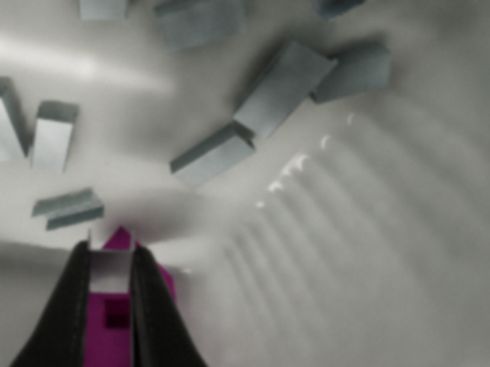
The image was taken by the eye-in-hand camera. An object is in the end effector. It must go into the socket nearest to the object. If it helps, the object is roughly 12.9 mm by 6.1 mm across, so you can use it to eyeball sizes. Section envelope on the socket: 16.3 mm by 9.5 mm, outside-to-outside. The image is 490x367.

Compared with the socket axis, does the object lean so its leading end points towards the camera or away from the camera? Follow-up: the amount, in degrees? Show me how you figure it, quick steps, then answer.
Leading end at (109, 282)
20 mm back along its center line: (110, 254)
If it were straight, that would be at (104, 253)
The difference has a component of 2.5 px towards the camera
At about 3.49 px/mm, that's 2.5 / 3.49 = 0.7 mm
Its rear end leans asin(0.7 / 20) = 2° that way, so its leading end points away from the camera
Answer: 2° away
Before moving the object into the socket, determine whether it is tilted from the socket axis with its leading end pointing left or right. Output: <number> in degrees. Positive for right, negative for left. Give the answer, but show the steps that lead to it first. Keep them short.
Leading end at (109, 282)
20 mm back along its center line: (110, 254)
If it were straight, that would be at (104, 253)
The difference has a component of 6.3 px right
At about 3.39 px/mm, that's 6.3 / 3.39 = 1.9 mm
Its rear end leans asin(1.9 / 20) = 5° that way, so its leading end points left
Answer: -5
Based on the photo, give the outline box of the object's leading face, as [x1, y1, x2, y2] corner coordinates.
[89, 271, 129, 293]
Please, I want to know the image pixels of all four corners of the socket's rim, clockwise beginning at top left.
(102, 299), (143, 298), (145, 327), (102, 328)
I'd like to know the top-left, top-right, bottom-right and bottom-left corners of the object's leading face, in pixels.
(90, 271), (128, 272), (129, 293), (89, 292)
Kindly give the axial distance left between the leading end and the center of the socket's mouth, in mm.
28.7
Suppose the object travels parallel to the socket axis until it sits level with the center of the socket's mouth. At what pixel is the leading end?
(115, 313)
